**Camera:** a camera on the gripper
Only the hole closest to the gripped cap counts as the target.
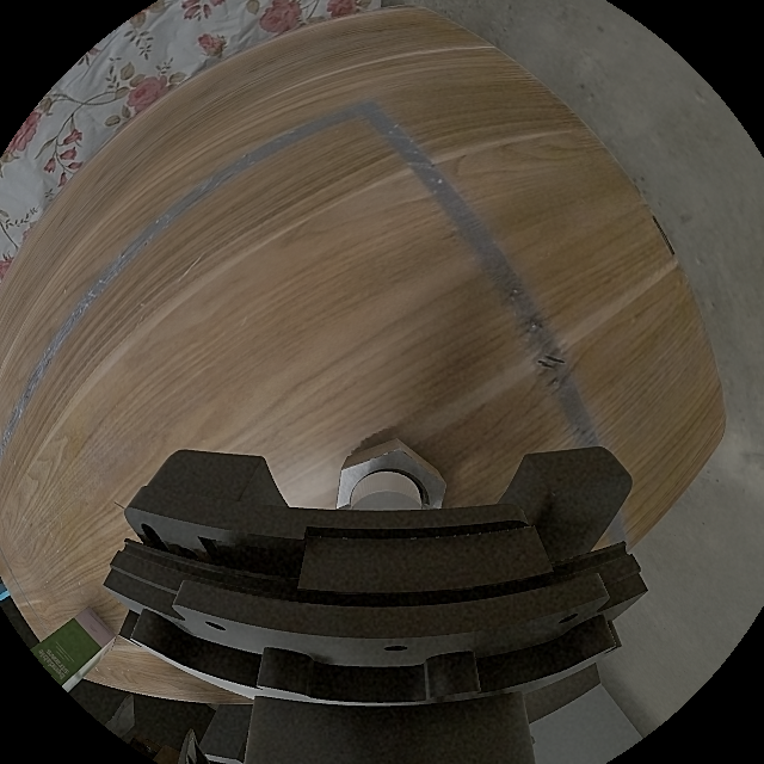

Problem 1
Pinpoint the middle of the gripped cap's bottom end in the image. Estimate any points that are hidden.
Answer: [385, 500]

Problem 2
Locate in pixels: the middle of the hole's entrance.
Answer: [389, 506]

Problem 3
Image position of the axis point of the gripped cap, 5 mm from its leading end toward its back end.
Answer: [385, 505]

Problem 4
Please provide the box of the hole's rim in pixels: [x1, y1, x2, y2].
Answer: [352, 471, 425, 537]

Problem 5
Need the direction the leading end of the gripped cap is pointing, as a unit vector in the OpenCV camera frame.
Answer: [-0.01, -0.22, 0.98]

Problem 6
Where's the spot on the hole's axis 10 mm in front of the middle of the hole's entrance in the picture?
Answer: [389, 513]

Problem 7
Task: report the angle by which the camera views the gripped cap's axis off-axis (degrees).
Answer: 35

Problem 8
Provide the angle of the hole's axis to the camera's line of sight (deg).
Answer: 23

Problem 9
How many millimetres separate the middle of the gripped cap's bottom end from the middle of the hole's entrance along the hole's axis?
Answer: 5.5 mm

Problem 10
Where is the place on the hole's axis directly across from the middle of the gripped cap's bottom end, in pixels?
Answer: [389, 510]

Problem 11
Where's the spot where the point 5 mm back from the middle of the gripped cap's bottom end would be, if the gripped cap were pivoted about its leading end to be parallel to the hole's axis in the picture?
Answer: [385, 504]

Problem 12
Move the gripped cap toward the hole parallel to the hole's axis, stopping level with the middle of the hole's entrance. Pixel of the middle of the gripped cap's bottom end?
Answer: [385, 497]

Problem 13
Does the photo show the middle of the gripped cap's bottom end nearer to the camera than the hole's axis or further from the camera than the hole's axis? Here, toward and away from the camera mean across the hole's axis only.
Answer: Nearer

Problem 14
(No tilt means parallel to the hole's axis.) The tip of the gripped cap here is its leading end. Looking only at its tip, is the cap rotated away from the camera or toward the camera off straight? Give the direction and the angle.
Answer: Toward the camera, 13°

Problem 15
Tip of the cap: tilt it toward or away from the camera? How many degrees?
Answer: Away, 13°
